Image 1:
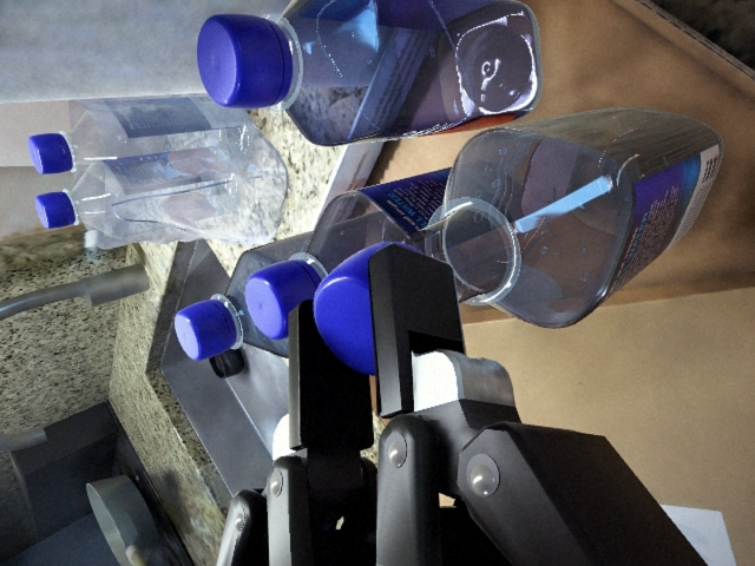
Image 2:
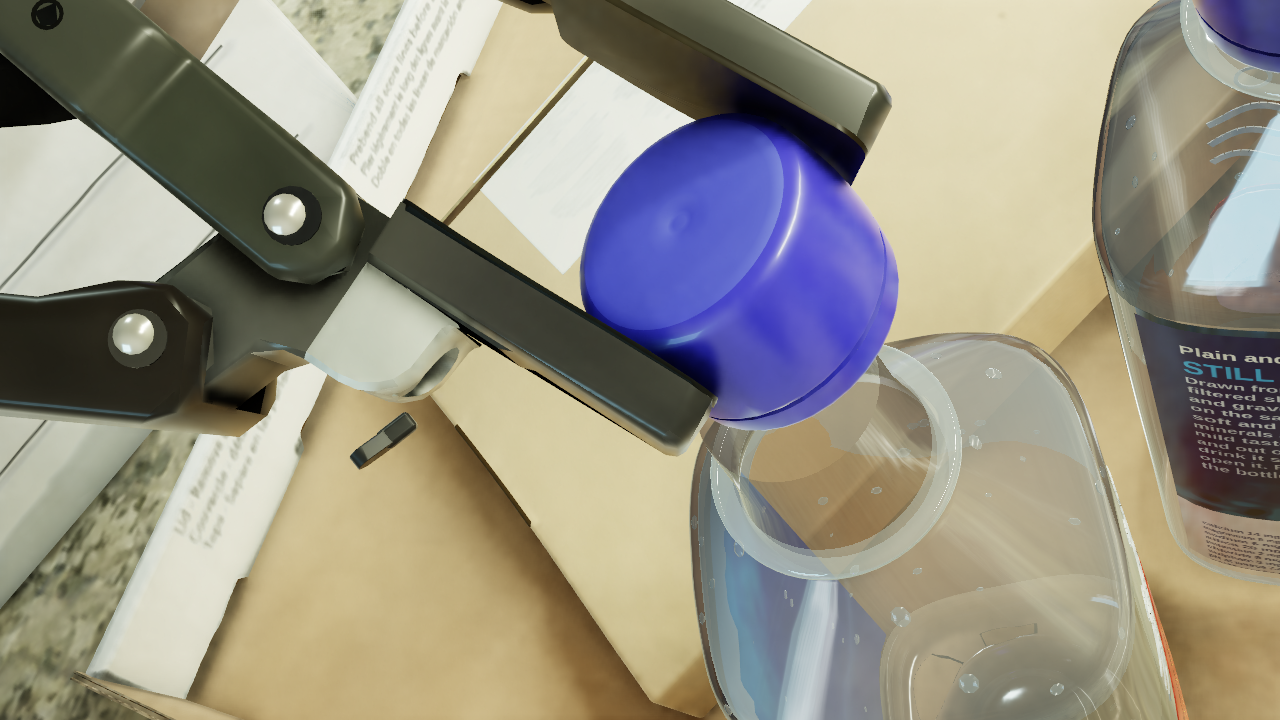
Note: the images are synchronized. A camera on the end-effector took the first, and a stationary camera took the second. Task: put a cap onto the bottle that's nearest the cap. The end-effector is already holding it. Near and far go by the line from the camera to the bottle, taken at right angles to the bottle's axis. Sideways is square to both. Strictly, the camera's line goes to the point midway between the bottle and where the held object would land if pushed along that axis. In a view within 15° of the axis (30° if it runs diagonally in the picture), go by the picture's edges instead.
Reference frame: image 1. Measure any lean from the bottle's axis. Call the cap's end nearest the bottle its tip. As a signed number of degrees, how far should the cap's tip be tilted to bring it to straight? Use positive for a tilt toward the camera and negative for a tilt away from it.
+7°
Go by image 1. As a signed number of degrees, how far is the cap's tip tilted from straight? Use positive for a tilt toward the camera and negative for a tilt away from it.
-7°
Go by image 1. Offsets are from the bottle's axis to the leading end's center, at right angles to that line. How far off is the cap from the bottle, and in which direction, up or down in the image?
2 mm down
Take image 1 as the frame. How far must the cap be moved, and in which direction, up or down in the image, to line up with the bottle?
2 mm up
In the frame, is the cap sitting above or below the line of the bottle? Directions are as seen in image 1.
Below
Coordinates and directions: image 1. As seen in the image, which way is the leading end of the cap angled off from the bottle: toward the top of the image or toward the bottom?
top
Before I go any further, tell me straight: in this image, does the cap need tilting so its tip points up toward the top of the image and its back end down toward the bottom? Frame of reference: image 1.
No
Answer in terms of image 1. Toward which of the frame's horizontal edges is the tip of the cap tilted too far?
Toward the top edge
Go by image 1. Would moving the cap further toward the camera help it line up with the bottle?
Yes
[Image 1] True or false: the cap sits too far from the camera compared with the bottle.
True
